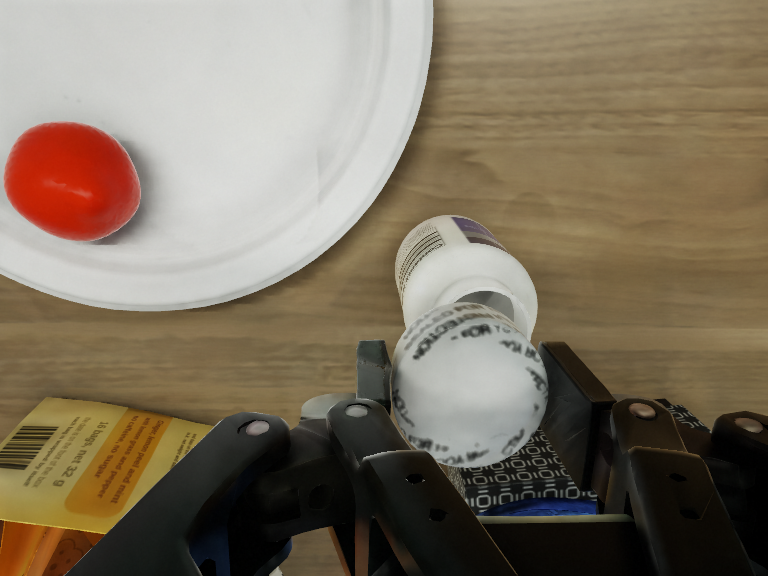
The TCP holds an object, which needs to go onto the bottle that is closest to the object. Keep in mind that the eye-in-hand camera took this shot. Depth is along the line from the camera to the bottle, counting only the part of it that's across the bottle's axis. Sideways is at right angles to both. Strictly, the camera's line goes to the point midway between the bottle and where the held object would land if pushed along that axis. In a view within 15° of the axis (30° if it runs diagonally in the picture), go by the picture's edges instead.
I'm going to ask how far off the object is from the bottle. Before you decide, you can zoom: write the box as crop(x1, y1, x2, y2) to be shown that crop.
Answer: crop(300, 130, 610, 440)
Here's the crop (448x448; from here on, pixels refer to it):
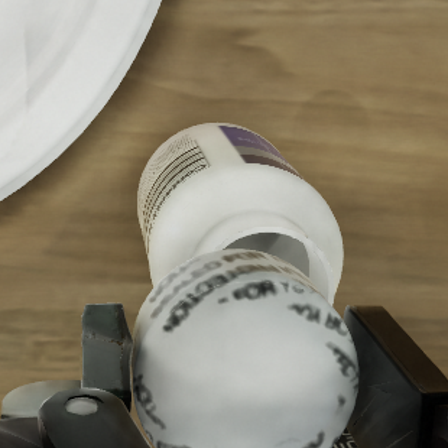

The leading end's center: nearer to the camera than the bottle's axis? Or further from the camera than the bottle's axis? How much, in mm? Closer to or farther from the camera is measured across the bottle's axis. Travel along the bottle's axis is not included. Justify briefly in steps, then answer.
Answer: Leading end at (232, 346), bottle at (264, 294)
Gap along the axis ≈ 29.5 mm
Pushed straight on, it lands at (210, 289)
Its miss has a component of 26.6 px nearer to the camera
Scale that way ≈ 4.31 px/mm
Offset = 26.6 / 4.31 = 6.2 mm
So: 6.2 mm nearer

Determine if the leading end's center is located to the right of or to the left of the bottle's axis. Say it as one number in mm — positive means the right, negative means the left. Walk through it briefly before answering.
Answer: Leading end at (232, 346), bottle at (264, 294)
Gap along the axis ≈ 29.5 mm
Pushed straight on, it lands at (210, 289)
Its miss has a component of 46.2 px to the left
Scale that way ≈ 4.67 px/mm
Offset = 46.2 / 4.67 = 9.9 mm
So: -9.9

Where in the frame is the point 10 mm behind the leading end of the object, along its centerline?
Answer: (242, 368)

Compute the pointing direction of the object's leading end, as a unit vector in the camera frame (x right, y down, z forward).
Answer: [-0.06, -0.27, 0.96]

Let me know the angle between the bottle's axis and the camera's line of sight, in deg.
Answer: 24

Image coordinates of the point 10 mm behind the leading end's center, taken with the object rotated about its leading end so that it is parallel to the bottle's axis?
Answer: (241, 369)
